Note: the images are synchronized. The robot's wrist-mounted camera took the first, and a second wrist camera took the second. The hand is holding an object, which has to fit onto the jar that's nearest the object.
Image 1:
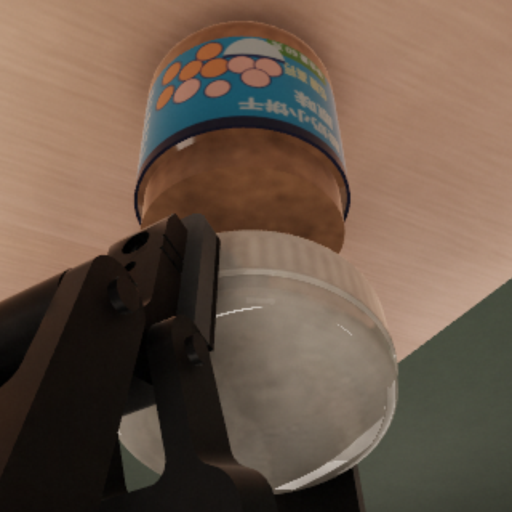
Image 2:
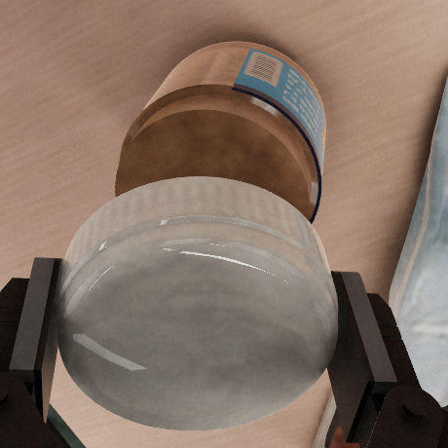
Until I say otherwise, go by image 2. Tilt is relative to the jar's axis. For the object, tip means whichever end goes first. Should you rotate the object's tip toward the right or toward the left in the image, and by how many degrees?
Toward the right, 16°

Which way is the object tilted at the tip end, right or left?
Left

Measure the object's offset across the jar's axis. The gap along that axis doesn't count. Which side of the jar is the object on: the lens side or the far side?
the far side

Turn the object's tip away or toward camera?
away

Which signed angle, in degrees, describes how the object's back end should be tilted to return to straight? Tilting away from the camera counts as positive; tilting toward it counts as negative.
-5°
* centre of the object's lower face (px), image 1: (247,342)
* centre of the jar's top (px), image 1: (241,241)
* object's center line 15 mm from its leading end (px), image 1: (249,386)
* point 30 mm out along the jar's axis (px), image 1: (243,326)
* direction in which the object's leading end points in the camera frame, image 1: [0.02, -0.59, 0.81]
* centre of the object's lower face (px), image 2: (195,281)
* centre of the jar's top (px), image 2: (209,201)
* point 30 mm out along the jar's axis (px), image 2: (189,253)
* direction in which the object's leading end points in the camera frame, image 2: [-0.03, -0.58, 0.82]
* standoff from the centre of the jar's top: 37.6 mm
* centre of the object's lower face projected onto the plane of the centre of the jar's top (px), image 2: (219,212)
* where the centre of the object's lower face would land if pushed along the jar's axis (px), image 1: (245,232)

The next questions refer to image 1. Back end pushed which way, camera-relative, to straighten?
Away from the camera.

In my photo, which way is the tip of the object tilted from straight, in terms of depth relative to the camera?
Away from the camera
